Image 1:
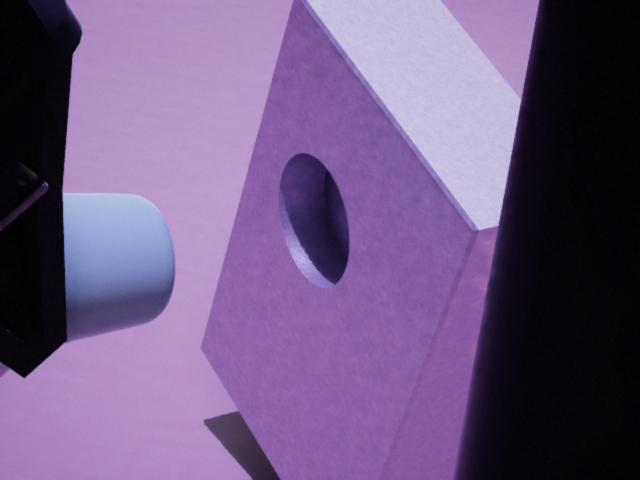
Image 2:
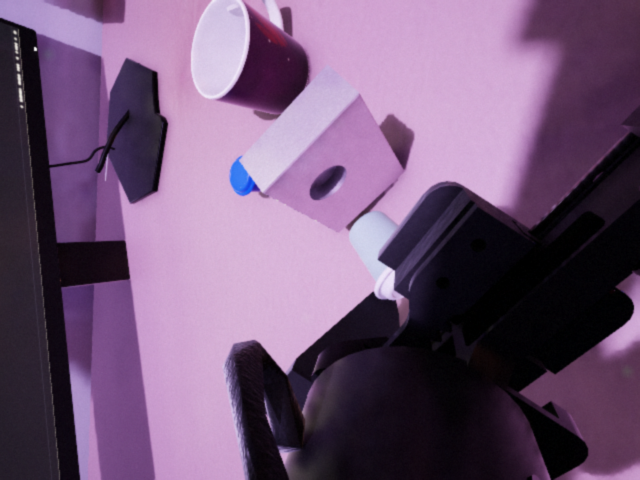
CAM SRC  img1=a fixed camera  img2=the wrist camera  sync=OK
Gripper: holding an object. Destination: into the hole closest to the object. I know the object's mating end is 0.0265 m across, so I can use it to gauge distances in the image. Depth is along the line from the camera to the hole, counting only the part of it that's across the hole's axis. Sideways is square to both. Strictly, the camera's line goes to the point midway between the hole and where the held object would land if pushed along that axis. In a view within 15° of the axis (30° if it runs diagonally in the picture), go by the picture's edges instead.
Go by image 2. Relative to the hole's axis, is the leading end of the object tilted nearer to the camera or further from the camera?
further

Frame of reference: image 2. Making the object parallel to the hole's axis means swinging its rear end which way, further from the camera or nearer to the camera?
further
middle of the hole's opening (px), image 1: (313, 220)
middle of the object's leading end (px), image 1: (144, 258)
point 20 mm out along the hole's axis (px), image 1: (225, 240)
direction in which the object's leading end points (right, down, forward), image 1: [0.80, -0.09, 0.59]
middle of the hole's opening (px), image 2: (328, 183)
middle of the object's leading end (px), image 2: (366, 226)
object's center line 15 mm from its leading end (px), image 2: (381, 244)
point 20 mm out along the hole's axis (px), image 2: (347, 205)
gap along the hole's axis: 38 mm
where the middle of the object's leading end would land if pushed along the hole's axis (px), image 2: (328, 183)
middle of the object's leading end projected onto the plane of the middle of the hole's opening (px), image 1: (314, 221)
